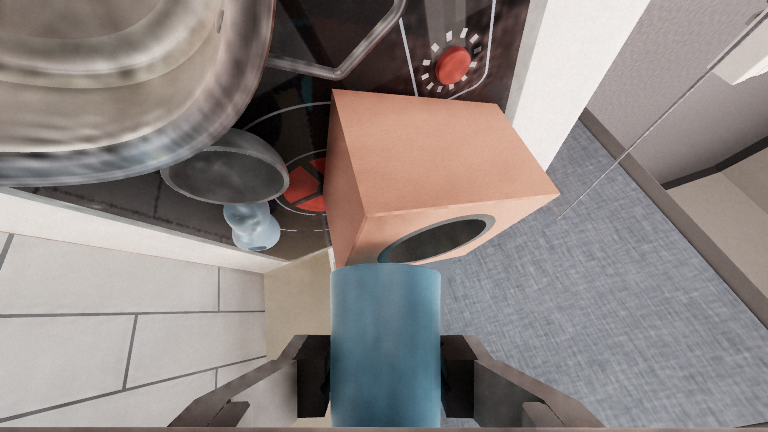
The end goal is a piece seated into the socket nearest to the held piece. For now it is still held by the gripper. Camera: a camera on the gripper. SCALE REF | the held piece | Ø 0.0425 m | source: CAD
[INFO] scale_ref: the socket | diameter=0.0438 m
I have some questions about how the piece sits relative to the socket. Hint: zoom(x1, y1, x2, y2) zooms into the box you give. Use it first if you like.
zoom(220, 72, 580, 432)
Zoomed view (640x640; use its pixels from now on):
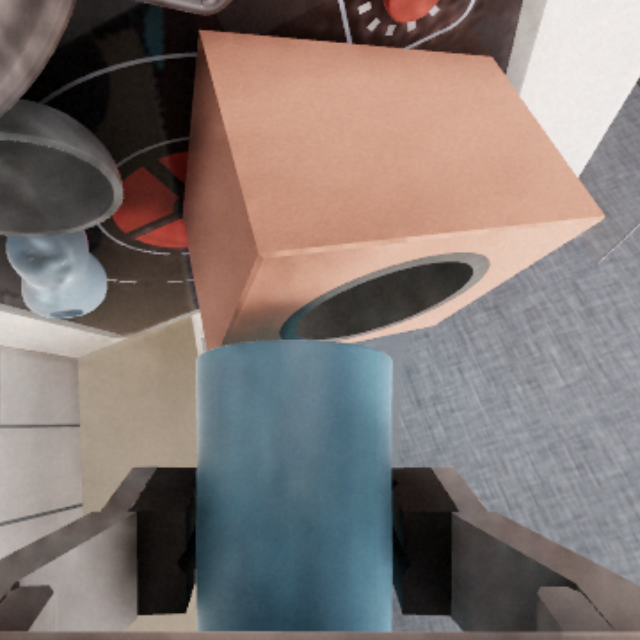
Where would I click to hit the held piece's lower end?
[293, 362]
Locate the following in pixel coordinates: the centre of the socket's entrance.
[382, 306]
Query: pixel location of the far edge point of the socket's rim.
[381, 327]
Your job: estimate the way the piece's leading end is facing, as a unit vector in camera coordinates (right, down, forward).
[0.00, -0.90, 0.43]
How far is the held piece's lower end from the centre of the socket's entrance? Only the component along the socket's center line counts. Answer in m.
0.0077 m
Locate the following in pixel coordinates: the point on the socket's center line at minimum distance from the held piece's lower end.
[394, 336]
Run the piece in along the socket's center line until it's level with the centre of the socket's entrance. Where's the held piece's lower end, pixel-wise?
[285, 330]
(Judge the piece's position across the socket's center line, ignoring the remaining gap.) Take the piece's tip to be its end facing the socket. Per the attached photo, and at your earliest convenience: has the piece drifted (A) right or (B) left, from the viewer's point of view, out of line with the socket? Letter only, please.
B
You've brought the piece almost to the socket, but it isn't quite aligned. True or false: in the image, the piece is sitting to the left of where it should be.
True
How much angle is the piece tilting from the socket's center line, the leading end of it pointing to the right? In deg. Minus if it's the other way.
+15
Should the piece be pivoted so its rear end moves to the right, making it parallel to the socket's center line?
yes
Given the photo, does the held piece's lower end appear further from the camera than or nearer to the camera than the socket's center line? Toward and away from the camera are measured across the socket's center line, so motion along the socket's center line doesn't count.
nearer
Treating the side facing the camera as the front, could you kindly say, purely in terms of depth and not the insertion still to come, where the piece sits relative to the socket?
In front of it
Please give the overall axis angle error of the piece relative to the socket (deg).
15
